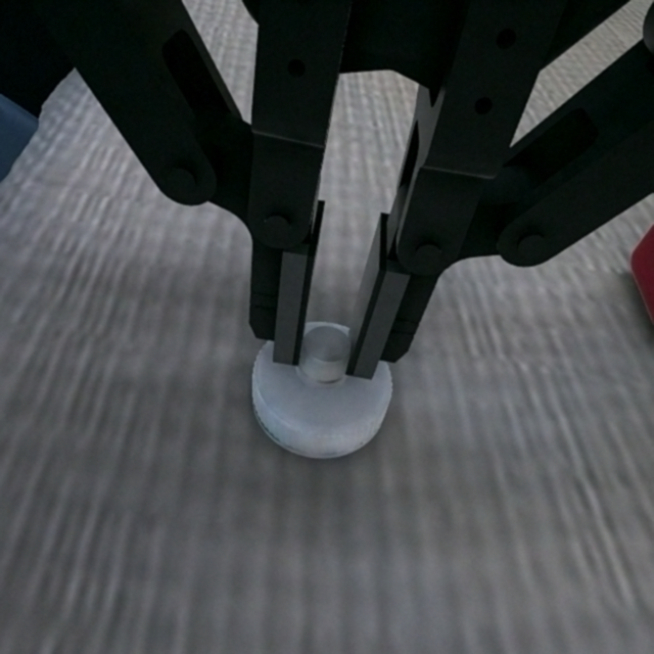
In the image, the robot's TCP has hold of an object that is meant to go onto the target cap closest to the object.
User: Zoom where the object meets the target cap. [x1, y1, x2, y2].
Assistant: [200, 240, 460, 500]
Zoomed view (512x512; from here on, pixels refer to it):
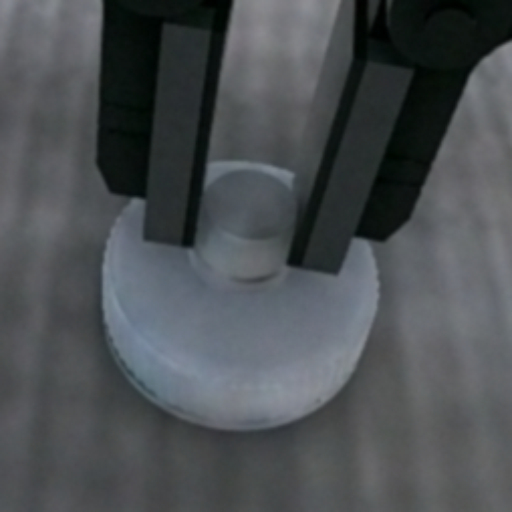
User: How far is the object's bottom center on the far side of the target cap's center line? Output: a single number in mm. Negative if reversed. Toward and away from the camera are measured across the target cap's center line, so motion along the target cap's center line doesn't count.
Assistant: +0.1
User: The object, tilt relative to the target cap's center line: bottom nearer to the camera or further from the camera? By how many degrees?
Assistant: nearer, 2°
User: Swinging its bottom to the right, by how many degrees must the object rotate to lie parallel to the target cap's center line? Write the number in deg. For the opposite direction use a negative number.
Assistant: +1
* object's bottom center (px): (240, 253)
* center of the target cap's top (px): (243, 259)
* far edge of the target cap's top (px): (262, 159)
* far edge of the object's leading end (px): (248, 214)
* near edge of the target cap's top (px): (221, 378)
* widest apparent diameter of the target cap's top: 272 px
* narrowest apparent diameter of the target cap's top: 220 px
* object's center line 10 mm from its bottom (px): (250, 206)
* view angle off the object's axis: 38°
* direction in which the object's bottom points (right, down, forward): [-0.13, 0.66, 0.74]
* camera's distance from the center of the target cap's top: 14.0 cm
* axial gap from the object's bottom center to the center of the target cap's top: 1.2 mm
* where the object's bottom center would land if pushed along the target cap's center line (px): (239, 258)
